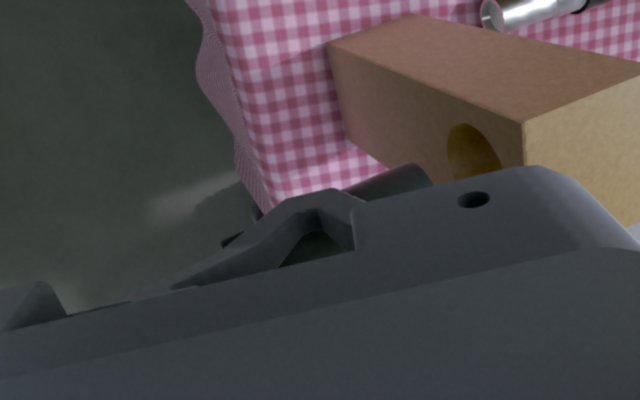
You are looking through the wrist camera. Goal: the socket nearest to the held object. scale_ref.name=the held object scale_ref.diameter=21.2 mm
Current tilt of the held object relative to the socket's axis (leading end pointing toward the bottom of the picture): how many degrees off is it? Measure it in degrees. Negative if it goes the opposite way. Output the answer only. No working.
-1

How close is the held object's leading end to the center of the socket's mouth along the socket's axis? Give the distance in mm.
15.8 mm

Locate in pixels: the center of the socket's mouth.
(474, 169)

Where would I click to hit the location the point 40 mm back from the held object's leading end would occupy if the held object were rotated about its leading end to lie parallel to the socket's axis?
(283, 257)

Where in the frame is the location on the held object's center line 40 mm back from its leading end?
(284, 259)

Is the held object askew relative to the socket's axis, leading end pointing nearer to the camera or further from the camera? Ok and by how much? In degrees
0 degrees

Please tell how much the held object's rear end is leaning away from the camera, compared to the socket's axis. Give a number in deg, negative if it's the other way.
0

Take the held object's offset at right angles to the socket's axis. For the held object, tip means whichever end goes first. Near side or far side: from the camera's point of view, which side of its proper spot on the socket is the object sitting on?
Far side

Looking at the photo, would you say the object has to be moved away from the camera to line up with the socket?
No

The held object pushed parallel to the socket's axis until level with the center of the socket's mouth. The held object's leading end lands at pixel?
(472, 177)

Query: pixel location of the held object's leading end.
(422, 198)

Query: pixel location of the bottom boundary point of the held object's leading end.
(438, 235)

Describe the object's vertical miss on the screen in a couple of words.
Too far down

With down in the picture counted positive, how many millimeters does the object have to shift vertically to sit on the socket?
-1.7 mm

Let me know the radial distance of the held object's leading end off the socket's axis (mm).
3.5 mm
